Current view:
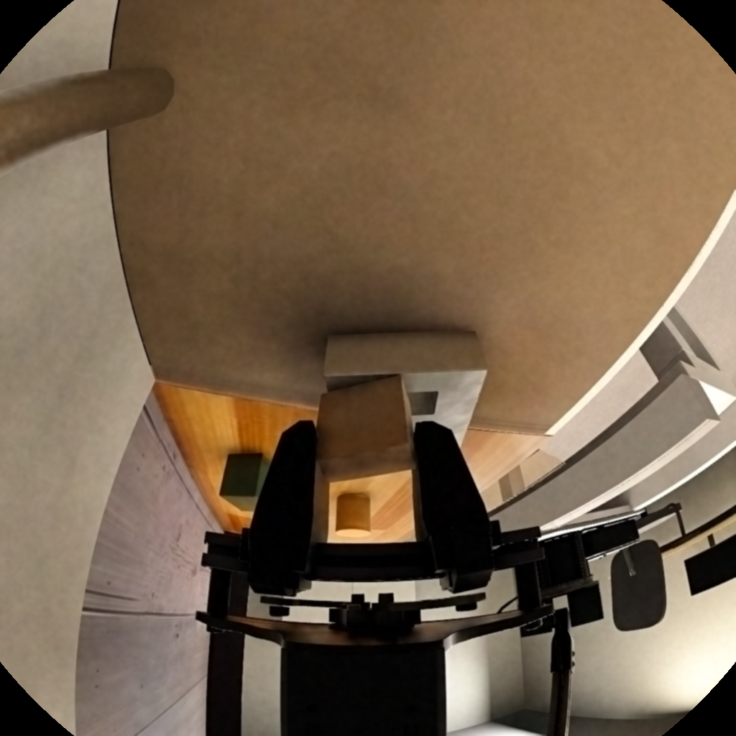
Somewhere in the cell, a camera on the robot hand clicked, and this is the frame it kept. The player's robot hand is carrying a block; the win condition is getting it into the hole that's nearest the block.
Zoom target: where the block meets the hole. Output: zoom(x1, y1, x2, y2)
zoom(200, 270, 490, 560)
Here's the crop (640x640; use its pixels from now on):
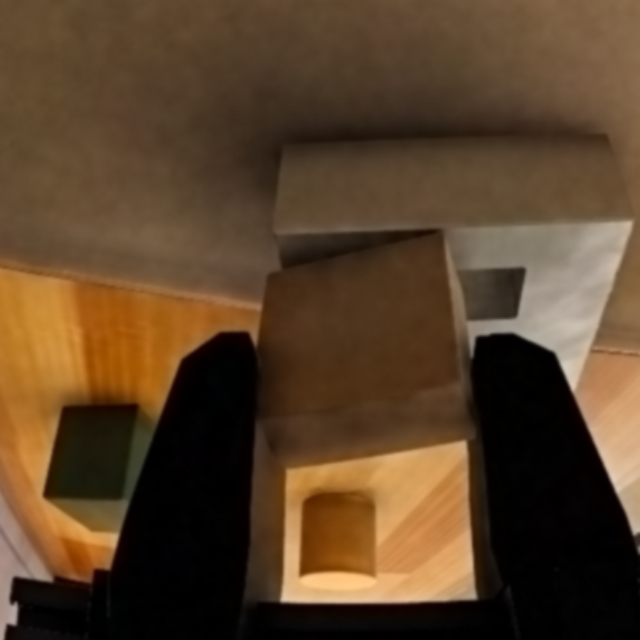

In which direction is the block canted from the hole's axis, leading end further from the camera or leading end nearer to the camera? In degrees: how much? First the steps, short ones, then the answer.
If it were straight, the block would be seen about 52° from end-on
It's seen about 45° from end-on
Its tail end leans 52 - 45 = 7° nearer to the camera, so its leading end points further from the camera
Final answer: 7° further

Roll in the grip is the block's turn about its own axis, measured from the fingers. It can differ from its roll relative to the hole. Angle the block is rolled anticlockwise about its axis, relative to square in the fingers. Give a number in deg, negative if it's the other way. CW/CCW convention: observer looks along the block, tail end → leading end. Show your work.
Across its leading end, its midline runs from (282, 300) to (453, 261)
Square in the fingers, that would run from (276, 284) to (455, 277)
So it's rolled about 15° anticlockwise
Final answer: +15

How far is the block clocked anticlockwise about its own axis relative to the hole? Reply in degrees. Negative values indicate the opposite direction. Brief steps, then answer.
Across its leading end, its midline runs from (282, 300) to (453, 261)
Matched to the hole, that would run from (276, 284) to (455, 278)
So it's rolled about 15° anticlockwise
Final answer: +15

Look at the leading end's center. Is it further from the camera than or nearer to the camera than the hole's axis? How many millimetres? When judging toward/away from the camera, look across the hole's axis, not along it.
7.7 mm nearer

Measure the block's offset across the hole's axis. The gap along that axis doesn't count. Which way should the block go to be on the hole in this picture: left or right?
right

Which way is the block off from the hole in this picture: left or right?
left

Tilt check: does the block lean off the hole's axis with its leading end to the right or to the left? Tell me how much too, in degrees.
0°

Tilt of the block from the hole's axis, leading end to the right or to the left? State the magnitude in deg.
0°
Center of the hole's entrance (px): (434, 297)
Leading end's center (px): (365, 281)
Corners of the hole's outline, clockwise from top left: (343, 274), (526, 267), (516, 318), (350, 325)
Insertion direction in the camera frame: [0.00, -0.73, 0.68]
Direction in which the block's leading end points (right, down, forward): [0.00, -0.64, 0.77]
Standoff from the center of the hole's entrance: 1.8 mm
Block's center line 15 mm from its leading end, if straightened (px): (365, 360)
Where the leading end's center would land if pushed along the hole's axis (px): (365, 273)
